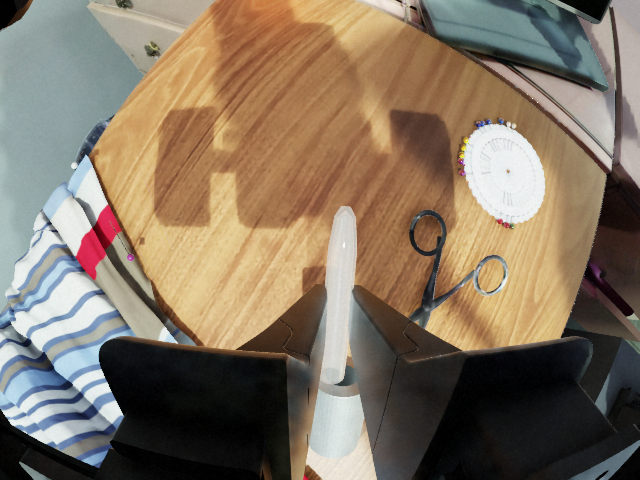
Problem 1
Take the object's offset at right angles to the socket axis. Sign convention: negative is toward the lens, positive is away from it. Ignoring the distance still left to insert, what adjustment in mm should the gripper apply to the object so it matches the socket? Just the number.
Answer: 3.3
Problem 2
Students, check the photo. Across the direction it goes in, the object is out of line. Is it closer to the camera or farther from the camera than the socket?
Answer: Closer
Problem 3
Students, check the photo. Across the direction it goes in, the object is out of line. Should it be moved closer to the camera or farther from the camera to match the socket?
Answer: Farther
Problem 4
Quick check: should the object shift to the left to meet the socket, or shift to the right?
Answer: It should shift to the right.
